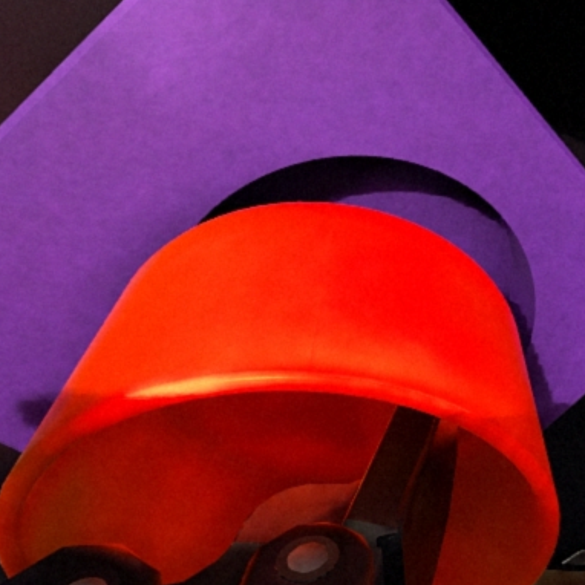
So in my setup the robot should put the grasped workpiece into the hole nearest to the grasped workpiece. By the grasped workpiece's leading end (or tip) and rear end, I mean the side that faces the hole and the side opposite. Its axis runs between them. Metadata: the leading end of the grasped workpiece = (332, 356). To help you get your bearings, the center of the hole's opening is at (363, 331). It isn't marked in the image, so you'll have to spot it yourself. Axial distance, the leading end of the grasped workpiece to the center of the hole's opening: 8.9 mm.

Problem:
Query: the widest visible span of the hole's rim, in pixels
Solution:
379
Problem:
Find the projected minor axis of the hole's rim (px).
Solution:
313
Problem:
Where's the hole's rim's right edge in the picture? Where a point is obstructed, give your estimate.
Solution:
(535, 307)
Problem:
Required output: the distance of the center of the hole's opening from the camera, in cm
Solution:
11.9 cm
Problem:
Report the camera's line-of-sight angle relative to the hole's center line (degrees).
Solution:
31
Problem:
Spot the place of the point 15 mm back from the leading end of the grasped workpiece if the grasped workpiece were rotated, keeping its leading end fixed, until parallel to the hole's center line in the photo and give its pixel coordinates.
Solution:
(337, 415)
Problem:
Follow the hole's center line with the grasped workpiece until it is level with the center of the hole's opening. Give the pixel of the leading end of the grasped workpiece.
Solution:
(329, 327)
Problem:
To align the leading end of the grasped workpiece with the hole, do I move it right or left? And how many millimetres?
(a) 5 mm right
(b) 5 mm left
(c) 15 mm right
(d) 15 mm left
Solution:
a
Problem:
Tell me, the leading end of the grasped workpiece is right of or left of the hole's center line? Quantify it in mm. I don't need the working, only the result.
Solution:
5 mm left
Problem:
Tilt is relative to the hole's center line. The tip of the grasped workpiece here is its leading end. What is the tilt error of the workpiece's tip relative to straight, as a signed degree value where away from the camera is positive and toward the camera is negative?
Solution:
-10°
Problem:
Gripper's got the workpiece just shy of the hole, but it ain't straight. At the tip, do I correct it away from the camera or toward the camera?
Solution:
Away
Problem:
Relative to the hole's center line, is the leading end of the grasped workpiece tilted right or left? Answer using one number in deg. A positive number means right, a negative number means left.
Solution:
9
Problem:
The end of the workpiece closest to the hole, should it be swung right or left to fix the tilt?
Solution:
It should be swung left.
